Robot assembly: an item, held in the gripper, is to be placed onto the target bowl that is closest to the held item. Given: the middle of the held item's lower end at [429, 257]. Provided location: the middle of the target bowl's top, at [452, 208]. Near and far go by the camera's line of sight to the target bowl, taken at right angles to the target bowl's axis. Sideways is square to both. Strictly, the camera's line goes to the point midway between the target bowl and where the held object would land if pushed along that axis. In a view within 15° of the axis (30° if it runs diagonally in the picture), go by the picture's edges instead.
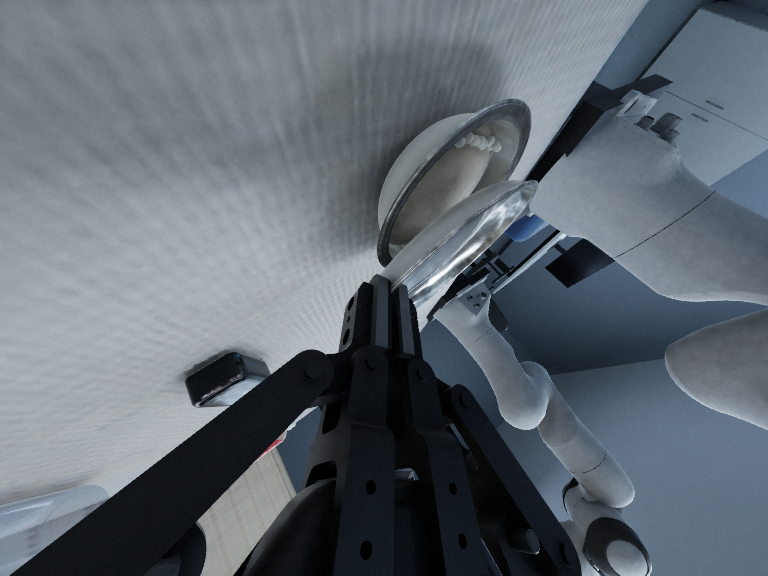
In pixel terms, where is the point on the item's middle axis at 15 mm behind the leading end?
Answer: [443, 272]

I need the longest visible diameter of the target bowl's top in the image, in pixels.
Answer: 216 px

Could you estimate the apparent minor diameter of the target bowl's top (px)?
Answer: 77 px

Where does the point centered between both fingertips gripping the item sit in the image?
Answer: [381, 301]

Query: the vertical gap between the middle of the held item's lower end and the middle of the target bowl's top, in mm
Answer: 21.8 mm

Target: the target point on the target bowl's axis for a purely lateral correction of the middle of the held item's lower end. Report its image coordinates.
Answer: [473, 227]

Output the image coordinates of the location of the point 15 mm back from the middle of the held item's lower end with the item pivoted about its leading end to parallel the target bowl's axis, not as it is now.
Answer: [443, 272]

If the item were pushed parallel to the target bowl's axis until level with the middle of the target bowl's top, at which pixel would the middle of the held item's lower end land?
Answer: [410, 236]

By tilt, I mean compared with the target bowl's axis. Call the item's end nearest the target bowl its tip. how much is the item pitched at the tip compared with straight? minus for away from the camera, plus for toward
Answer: +5°
